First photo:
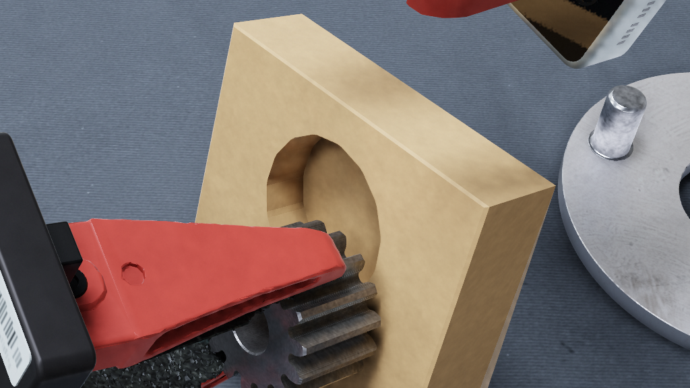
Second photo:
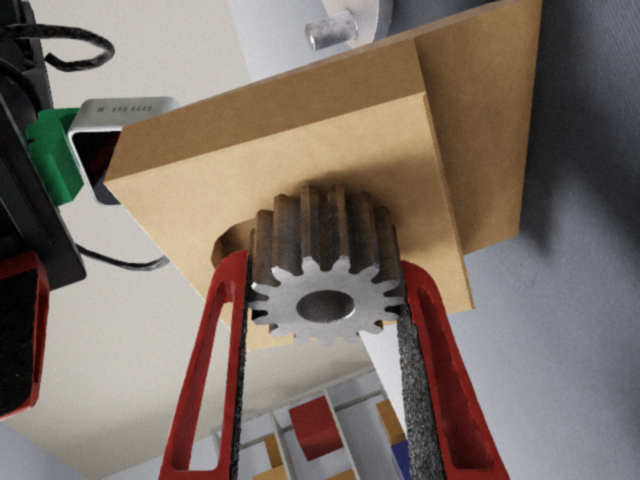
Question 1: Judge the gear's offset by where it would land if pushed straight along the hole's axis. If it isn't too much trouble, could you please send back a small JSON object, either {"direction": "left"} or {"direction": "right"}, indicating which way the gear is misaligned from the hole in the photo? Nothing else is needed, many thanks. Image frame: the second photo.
{"direction": "right"}
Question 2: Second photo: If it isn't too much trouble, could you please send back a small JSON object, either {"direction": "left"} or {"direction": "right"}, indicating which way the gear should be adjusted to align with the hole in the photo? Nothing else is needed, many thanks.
{"direction": "left"}
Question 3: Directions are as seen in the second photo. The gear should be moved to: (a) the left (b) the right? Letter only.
a
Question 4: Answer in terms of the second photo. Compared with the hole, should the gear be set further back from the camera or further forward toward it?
Further back
